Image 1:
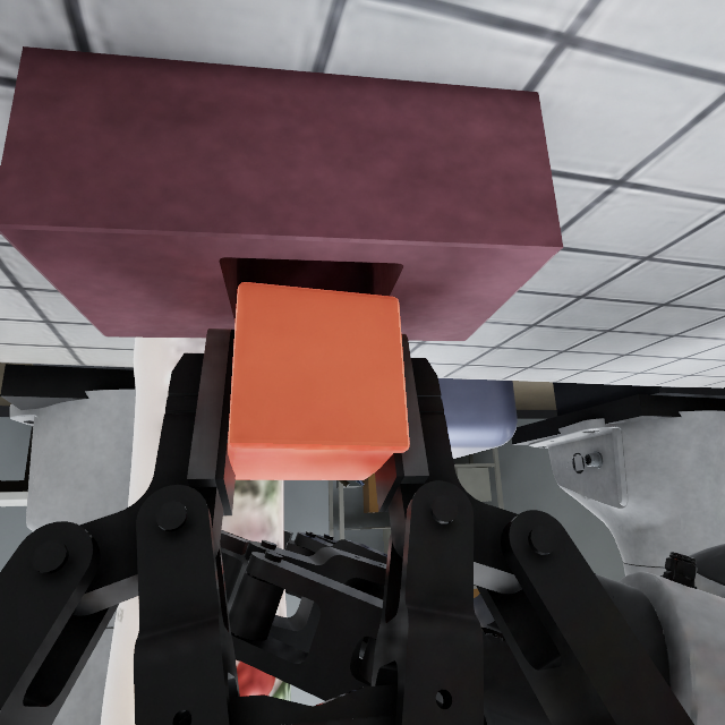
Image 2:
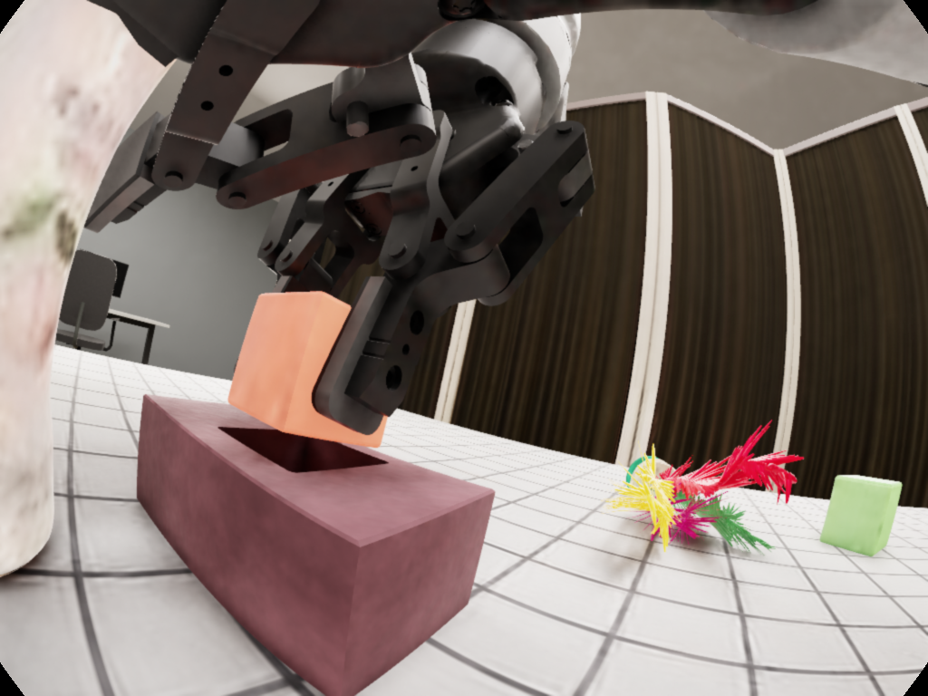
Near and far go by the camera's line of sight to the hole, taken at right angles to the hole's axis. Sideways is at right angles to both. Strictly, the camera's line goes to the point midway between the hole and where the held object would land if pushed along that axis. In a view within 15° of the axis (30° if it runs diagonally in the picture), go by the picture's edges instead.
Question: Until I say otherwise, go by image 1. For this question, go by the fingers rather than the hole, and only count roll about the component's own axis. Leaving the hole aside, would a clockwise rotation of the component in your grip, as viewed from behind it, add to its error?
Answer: Yes
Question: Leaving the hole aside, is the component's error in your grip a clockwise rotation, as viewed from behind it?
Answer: Yes
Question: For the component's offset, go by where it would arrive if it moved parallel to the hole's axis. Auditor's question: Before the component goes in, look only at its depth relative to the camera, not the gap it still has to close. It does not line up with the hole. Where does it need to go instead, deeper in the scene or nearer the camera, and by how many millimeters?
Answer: Nearer the camera, 1.9 mm
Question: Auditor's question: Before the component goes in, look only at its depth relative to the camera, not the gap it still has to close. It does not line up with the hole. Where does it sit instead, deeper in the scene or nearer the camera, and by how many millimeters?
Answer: Deeper in the scene, 1.9 mm
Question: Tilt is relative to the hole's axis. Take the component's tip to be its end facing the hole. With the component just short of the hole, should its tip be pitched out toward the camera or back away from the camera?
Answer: Out toward the camera
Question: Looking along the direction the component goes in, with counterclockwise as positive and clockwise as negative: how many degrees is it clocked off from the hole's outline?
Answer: -6.8°
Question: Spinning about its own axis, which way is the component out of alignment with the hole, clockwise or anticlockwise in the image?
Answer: It's out clockwise.
